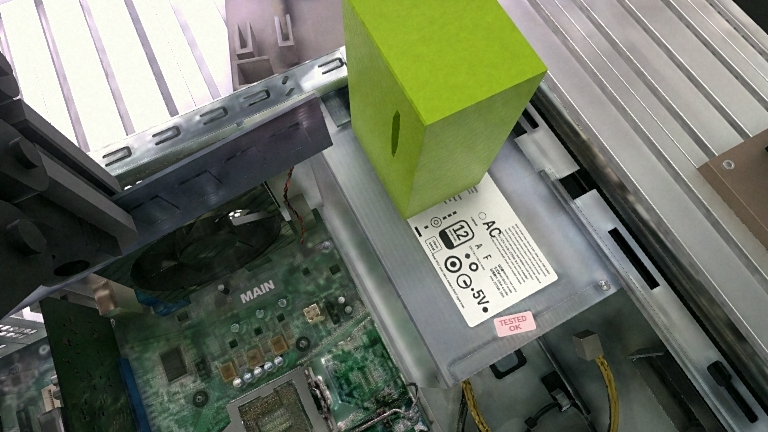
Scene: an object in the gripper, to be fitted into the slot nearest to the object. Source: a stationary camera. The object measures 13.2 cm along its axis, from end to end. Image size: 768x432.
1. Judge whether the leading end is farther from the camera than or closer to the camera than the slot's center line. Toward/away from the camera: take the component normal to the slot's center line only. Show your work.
Leading end at (324, 121), slot at (395, 135)
Gap along the axis ≈ 20.6 mm
Pushed straight in, it lands at (390, 93)
Its miss has a component of 11.9 px closer to the camera
Scale that way ≈ 0.91 px/mm
Offset = 11.9 / 0.91 = 13.1 mm
=> closer
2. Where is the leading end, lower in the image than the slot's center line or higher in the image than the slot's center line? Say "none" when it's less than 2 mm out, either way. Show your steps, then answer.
Leading end at (324, 121), slot at (395, 135)
Gap along the axis ≈ 20.6 mm
Pushed straight in, it lands at (390, 93)
Its miss has a component of 40.6 px up in the image
Scale that way ≈ 3.35 px/mm
Offset = 40.6 / 3.35 = 12.1 mm
=> higher
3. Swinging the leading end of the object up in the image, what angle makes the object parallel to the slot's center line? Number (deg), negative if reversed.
-3
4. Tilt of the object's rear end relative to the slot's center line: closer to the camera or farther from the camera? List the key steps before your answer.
If it were straight, the object would be seen about 82° from end-on
It's seen about 85° from end-on
Its rear end leans 85 - 82 = 3° farther from the camera, so its leading end points closer to the camera
=> farther
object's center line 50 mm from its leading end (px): (160, 207)
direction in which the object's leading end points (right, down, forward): [0.87, -0.48, 0.10]
